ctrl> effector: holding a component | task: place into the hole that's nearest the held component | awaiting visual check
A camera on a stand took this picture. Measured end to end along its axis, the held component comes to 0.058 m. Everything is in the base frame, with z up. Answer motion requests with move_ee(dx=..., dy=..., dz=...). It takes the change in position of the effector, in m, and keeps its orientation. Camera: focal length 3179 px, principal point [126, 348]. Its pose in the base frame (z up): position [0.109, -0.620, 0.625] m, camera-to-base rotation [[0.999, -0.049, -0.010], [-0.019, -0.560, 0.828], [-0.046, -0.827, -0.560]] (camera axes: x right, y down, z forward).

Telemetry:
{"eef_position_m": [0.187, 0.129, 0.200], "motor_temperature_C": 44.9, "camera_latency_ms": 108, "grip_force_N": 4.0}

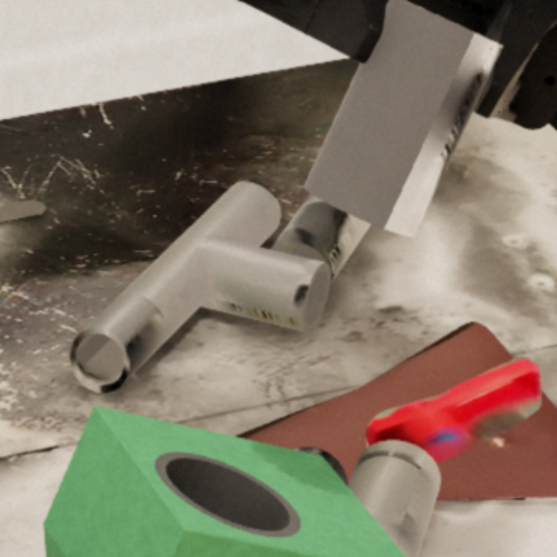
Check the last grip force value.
4.0 N
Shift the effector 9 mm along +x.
move_ee(dx=0.009, dy=0.000, dz=0.000)
